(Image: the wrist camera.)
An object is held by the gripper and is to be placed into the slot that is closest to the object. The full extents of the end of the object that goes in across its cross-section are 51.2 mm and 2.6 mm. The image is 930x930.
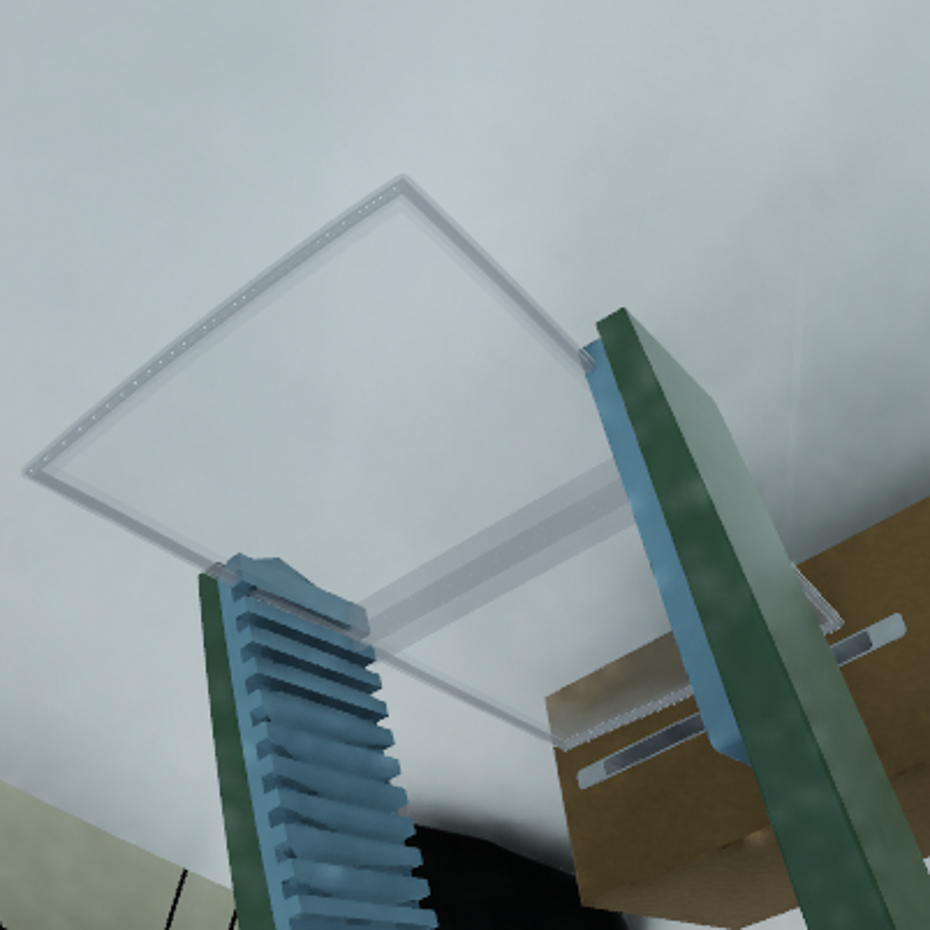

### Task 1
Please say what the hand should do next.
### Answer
Tilt the object's back end 6 deg down in the image and 6 deg away from the camera, pivoting on its leading end. Roll it 2 deg clockwise, as seen from its back end. Shift the object 0.7 mm down in the image and 3.2 mm toward the camera. Then guide it straight in.
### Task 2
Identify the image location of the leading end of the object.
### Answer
[699, 688]
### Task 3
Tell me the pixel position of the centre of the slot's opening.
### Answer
[730, 707]
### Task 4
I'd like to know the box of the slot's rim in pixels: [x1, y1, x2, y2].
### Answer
[603, 636, 871, 770]
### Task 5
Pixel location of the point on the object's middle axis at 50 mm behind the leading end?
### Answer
[524, 566]
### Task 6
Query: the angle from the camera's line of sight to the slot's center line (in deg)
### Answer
35 deg
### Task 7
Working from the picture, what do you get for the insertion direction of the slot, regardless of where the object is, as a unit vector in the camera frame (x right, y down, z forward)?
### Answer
[0.58, 0.26, 0.77]
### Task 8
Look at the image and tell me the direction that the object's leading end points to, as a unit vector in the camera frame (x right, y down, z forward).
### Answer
[0.46, 0.32, 0.83]
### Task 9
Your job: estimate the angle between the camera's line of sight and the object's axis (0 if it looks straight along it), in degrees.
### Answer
32 deg
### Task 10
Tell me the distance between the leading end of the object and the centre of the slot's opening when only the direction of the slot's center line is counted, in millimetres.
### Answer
5.3 mm
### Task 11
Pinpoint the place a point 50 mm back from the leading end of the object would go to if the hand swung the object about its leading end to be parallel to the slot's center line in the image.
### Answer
[482, 591]
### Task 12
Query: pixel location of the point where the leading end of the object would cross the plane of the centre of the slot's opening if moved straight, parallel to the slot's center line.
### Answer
[716, 696]
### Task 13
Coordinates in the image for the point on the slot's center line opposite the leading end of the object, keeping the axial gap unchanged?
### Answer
[712, 699]
